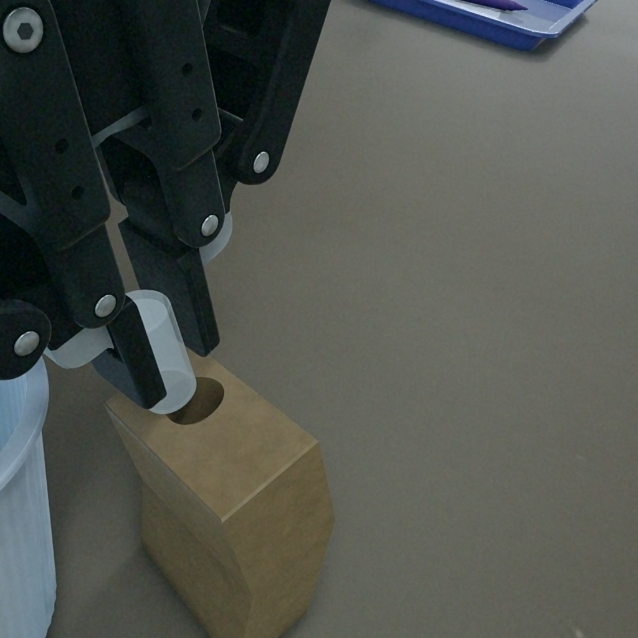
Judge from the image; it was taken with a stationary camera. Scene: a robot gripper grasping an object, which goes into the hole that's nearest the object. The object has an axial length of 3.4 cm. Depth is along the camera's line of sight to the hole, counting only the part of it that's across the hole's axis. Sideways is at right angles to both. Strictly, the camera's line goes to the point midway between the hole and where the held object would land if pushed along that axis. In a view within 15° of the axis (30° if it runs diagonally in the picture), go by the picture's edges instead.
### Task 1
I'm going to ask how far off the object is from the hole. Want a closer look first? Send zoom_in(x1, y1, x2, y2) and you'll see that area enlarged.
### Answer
zoom_in(80, 290, 280, 490)
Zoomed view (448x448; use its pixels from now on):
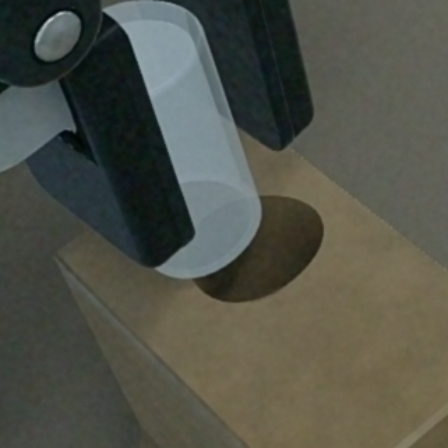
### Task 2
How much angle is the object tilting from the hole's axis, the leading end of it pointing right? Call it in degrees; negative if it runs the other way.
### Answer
-2
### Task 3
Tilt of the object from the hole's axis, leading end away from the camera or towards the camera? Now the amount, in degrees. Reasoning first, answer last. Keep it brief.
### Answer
If it were straight, the object would be seen about 46° from end-on
It's seen about 36° from end-on
Its rear end leans 46 - 36 = 10° towards the camera, so its leading end points away from the camera
Final answer: 10° away
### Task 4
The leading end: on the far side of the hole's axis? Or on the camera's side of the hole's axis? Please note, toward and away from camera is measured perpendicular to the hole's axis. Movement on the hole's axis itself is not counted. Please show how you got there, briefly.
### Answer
Leading end at [197, 223], hole at [253, 245]
Gap along the axis ≈ 3.6 mm
Pushed straight in, it lands at [204, 241]
Its miss has a component of 21.5 px away from the camera
Scale that way ≈ 5.64 px/mm
Offset = 21.5 / 5.64 = 3.8 mm
Final answer: far side
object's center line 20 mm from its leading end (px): [162, 126]
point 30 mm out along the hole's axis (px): [187, 70]
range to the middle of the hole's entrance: 20.1 cm
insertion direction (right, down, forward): [0.13, 0.73, 0.67]
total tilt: 10°
